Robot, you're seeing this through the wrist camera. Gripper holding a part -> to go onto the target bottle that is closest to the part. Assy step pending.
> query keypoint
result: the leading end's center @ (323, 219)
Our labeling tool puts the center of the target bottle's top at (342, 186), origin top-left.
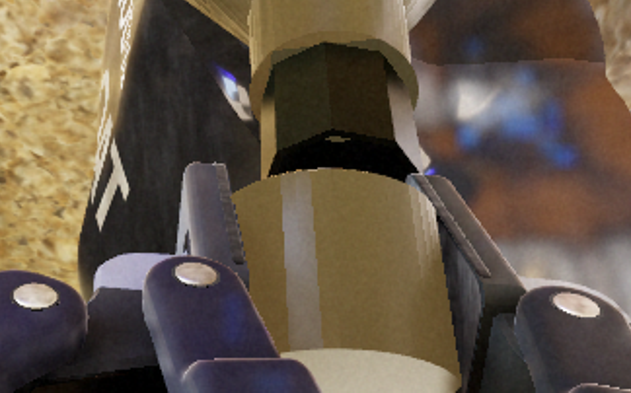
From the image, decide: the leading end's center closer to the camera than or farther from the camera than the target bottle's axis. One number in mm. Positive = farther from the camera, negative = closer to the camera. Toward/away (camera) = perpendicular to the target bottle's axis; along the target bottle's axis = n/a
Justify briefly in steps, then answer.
Leading end at (323, 219), target bottle at (342, 186)
Gap along the axis ≈ 15.7 mm
Pushed straight on, it lands at (318, 145)
Its miss has a component of 42.4 px closer to the camera
Scale that way ≈ 4.28 px/mm
Offset = 42.4 / 4.28 = 9.9 mm
=> -9.9
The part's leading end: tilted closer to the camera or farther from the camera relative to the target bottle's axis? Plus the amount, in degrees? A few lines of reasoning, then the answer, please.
If it were straight, the part would be seen about 49° from end-on
It's seen about 63° from end-on
Its tail end leans 63 - 49 = 14° farther from the camera, so its leading end points closer to the camera
=> Closer, 14°
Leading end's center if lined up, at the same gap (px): (349, 262)
